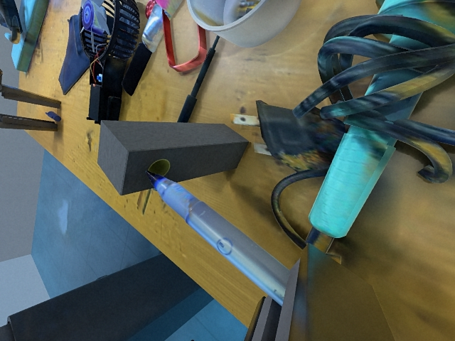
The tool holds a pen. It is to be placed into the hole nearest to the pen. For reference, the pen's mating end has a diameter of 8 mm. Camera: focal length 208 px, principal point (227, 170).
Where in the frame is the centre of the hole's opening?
(159, 169)
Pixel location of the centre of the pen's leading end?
(145, 170)
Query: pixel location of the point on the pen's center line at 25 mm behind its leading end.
(188, 206)
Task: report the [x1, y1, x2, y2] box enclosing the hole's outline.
[148, 159, 169, 178]
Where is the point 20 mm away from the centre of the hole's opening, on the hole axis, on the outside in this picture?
(185, 197)
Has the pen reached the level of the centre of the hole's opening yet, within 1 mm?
Yes
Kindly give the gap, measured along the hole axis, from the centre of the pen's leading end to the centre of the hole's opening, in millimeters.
0.1 mm
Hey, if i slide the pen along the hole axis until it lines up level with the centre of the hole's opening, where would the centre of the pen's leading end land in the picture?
(145, 170)
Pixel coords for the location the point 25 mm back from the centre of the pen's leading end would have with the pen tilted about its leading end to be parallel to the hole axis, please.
(180, 210)
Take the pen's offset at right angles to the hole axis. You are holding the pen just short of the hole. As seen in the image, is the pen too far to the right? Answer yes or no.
No
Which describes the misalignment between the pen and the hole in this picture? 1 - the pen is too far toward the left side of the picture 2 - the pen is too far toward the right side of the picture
1
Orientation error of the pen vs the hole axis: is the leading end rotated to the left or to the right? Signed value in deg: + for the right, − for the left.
-7
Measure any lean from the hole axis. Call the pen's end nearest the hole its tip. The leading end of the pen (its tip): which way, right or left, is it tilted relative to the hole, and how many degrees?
Left, 7°
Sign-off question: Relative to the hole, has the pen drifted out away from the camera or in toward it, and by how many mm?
In toward the camera, 4.7 mm
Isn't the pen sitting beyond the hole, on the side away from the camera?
No
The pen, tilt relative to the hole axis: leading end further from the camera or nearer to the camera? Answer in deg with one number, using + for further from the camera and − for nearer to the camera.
-8
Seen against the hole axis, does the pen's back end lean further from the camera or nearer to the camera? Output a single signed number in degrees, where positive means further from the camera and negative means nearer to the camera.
8
